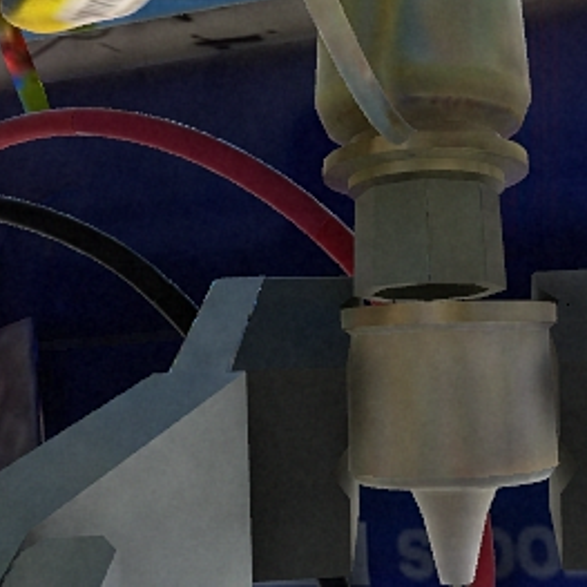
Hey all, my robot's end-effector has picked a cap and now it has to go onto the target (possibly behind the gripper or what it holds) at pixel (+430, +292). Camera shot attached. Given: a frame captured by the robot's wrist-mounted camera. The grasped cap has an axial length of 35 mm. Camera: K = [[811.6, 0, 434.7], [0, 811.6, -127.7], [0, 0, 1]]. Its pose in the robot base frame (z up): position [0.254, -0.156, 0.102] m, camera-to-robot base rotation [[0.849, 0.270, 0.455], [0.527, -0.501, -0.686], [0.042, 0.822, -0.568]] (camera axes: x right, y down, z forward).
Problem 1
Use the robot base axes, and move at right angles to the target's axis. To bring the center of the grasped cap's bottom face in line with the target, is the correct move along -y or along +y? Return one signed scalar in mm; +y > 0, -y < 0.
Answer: 0.7
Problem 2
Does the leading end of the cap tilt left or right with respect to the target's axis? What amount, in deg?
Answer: Right, 1°
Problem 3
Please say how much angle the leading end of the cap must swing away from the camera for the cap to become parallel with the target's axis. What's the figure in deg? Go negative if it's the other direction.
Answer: 4
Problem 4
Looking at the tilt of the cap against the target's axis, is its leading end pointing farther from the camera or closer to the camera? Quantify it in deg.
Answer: Closer, 4°
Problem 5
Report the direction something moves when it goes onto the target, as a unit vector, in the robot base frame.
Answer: [0.00, 0.00, -1.00]
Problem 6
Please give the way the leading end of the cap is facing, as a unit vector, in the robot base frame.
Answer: [-0.02, 0.06, -1.00]
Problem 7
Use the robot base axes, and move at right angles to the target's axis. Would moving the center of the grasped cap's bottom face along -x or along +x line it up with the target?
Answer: -x
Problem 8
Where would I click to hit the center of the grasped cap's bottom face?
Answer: (448,308)
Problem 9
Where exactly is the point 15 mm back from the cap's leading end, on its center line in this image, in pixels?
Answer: (454,514)
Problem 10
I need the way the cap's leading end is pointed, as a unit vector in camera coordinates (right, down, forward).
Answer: [-0.03, -0.86, 0.52]
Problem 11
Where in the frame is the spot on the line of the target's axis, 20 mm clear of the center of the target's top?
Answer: (440,583)
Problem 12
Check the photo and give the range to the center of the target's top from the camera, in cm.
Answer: 8.3 cm
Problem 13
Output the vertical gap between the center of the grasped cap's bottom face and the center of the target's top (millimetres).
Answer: 1.1 mm
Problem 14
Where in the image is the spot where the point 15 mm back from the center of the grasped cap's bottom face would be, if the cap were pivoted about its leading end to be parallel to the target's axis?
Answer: (457,516)
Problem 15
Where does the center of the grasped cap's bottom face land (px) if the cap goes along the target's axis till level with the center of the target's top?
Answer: (447,294)
